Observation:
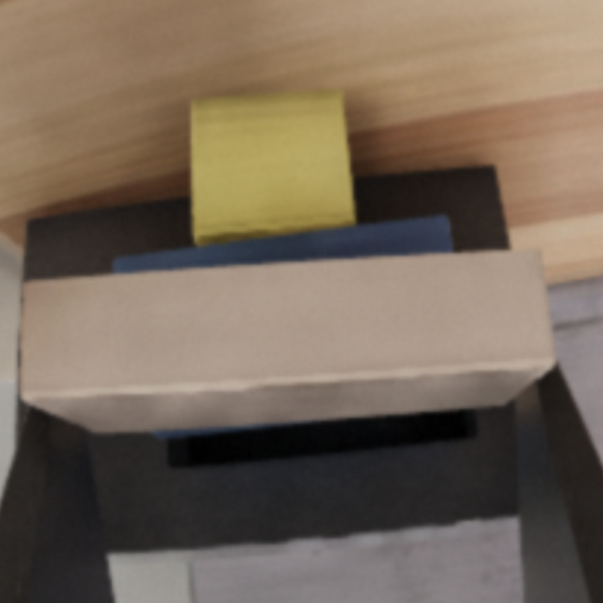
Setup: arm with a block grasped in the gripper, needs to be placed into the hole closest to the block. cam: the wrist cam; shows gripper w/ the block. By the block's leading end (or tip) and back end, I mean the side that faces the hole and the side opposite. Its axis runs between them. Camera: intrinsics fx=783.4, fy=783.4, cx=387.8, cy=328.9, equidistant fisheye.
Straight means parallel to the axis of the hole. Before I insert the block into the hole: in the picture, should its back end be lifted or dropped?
Lifted
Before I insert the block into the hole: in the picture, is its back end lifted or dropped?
Dropped
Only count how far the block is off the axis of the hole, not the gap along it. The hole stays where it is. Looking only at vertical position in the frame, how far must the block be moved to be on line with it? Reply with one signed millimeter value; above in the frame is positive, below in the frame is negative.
+3 mm
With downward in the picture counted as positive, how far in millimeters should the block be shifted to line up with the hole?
-3 mm
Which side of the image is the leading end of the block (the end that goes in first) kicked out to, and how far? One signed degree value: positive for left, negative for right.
3°
